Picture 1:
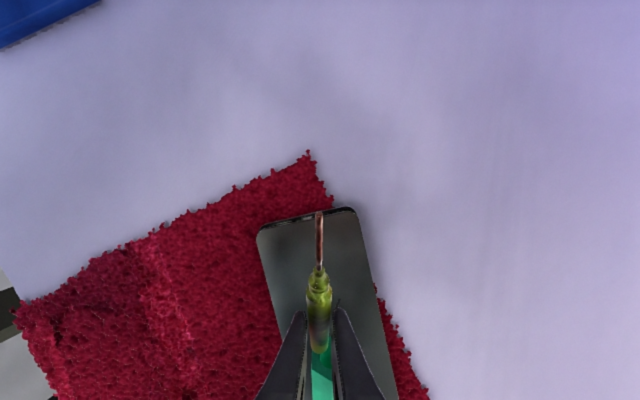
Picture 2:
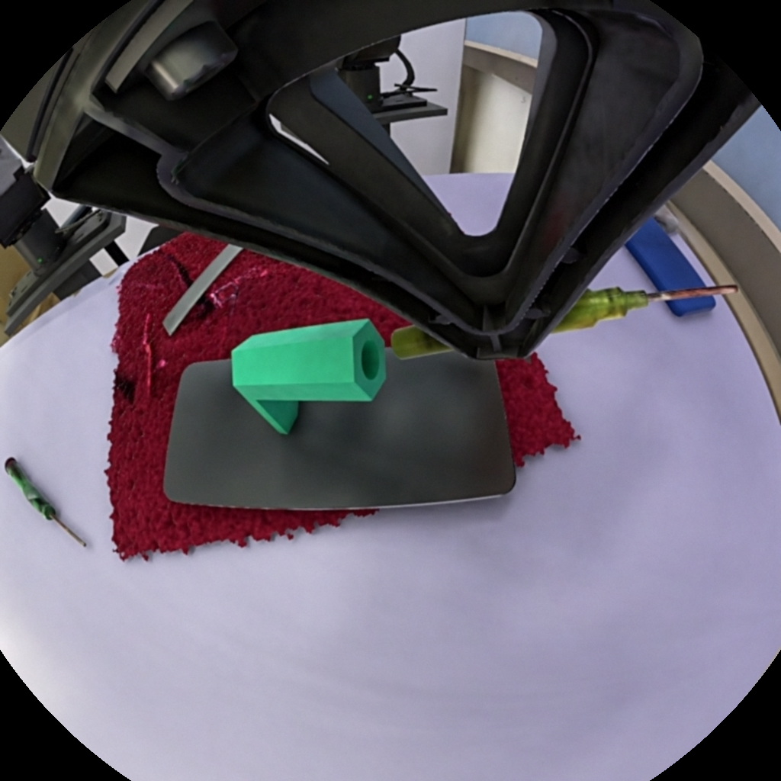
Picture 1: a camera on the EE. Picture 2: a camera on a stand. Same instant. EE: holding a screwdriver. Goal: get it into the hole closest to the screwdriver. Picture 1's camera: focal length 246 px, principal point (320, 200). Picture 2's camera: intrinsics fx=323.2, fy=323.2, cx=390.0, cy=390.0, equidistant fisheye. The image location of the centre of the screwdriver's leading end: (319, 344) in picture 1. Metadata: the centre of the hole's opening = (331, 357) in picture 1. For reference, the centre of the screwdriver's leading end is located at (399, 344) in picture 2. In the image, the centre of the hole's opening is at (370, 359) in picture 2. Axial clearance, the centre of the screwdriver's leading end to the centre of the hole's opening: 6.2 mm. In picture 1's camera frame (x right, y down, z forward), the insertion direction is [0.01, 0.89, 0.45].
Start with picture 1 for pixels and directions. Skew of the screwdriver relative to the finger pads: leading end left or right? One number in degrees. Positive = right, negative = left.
1
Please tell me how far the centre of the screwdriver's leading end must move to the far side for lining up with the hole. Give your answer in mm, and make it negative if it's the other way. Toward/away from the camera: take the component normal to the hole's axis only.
-2.0
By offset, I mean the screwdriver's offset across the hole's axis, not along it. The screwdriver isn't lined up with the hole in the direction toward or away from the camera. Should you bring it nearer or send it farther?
Nearer
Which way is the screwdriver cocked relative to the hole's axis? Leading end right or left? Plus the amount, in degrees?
left, 1°
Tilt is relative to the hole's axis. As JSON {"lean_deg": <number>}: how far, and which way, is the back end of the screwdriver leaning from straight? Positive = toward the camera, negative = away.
{"lean_deg": 14}
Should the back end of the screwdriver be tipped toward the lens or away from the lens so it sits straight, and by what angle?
Away from the lens, 14°
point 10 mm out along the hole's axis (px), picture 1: (331, 343)
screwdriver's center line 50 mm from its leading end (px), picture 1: (318, 286)
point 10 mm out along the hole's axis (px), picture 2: (407, 357)
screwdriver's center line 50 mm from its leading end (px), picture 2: (601, 305)
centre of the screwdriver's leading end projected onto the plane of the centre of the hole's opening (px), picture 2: (377, 346)
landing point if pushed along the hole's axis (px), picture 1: (319, 352)
